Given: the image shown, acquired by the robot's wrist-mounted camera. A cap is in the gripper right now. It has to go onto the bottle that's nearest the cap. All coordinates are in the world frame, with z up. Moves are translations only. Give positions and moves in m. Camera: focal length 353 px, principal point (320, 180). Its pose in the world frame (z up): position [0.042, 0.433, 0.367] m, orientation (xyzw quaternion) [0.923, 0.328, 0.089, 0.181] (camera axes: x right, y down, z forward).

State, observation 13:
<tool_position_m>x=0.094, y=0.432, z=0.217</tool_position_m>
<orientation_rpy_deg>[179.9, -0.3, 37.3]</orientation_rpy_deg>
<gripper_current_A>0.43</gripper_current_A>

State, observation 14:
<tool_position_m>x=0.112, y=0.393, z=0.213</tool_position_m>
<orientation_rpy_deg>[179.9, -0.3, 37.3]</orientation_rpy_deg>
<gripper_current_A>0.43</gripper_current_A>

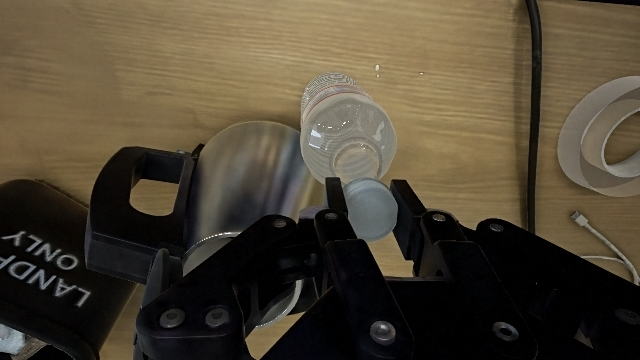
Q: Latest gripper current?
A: 0.43 A
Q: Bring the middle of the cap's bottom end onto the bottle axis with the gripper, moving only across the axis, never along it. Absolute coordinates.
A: x=0.108, y=0.399, z=0.213
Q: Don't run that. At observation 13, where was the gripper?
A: x=0.094, y=0.432, z=0.217
